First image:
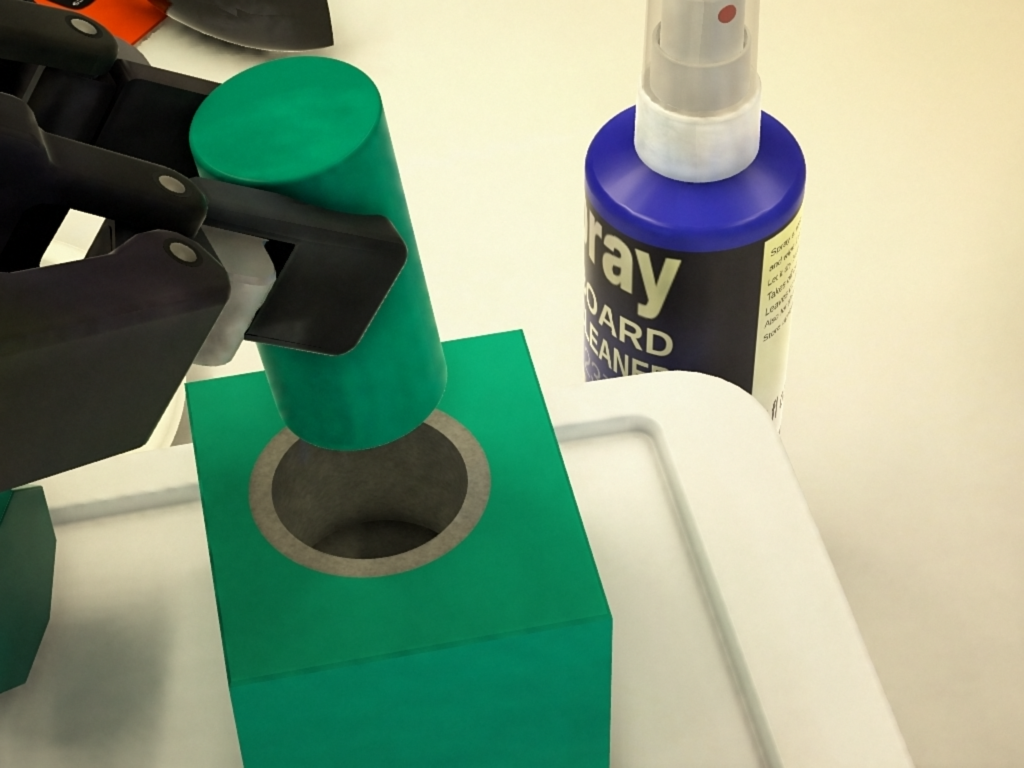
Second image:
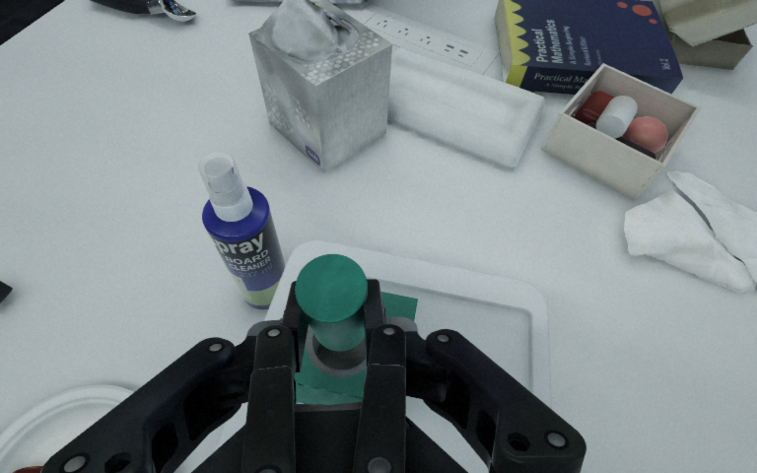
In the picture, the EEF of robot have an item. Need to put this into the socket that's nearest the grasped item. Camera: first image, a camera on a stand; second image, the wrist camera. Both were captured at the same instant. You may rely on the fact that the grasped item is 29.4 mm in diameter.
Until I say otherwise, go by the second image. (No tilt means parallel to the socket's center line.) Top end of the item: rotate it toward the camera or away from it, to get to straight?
Away

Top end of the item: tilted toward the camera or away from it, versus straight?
Toward

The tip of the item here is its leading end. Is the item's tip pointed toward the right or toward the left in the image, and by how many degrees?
Toward the right, 2.3°

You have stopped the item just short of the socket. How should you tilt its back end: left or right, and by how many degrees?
Right, 2.3°

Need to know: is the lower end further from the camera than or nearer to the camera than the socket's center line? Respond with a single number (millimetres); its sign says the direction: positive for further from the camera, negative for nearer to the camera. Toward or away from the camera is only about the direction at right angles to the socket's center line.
0.5

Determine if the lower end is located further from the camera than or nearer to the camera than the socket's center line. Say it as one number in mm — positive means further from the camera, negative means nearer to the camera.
0.5
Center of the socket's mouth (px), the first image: (369, 483)
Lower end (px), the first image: (362, 387)
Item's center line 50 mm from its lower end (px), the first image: (298, 165)
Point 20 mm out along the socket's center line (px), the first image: (361, 405)
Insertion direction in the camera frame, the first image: [0.02, 0.70, 0.71]
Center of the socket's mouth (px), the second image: (342, 339)
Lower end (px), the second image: (340, 323)
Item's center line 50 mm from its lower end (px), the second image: (333, 294)
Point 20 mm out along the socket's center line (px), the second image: (341, 326)
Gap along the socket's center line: 23.8 mm
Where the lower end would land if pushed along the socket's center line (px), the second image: (342, 338)
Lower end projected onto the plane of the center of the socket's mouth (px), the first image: (371, 481)
